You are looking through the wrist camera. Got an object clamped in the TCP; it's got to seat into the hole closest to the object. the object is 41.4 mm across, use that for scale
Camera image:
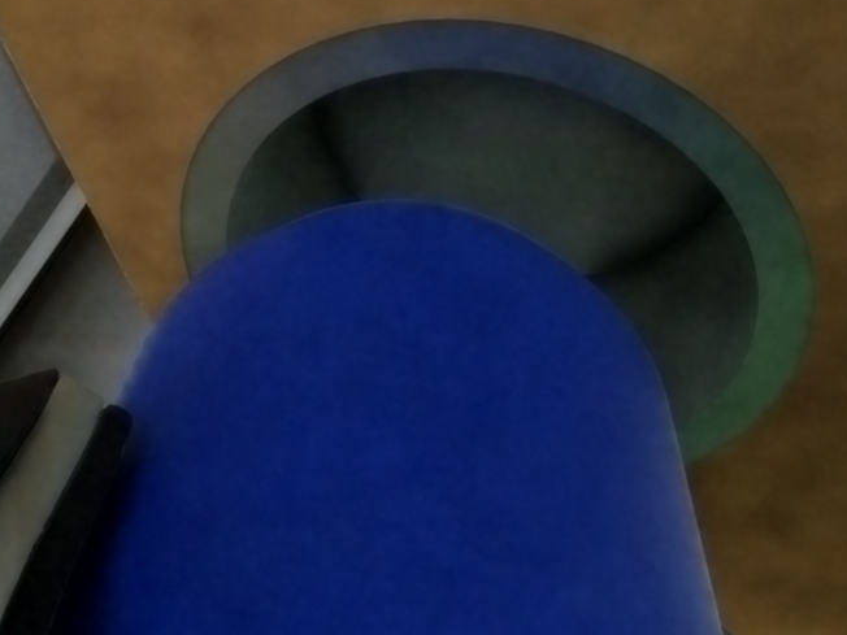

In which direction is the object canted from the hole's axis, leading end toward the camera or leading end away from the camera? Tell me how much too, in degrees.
Away, 15 deg

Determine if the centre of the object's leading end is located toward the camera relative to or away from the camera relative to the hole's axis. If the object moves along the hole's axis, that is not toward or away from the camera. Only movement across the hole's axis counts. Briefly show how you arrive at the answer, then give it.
Leading end at (403, 394), hole at (481, 292)
Gap along the axis ≈ 8.2 mm
Pushed straight in, it lands at (422, 323)
Its miss has a component of 45.0 px away from the camera
Scale that way ≈ 8.18 px/mm
Offset = 45.0 / 8.18 = 5.5 mm
=> Away

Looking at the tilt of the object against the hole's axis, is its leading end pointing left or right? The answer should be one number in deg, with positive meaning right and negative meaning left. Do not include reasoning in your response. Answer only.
-6

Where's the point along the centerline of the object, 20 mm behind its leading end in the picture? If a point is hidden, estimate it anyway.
(383, 570)

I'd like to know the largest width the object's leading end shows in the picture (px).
448 px

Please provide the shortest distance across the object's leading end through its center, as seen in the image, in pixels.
373 px

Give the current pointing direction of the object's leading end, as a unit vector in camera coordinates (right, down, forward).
[0.06, -0.39, 0.92]

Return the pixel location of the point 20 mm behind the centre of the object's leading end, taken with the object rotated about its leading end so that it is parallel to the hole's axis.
(341, 615)

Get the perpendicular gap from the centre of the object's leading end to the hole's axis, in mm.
6.9 mm
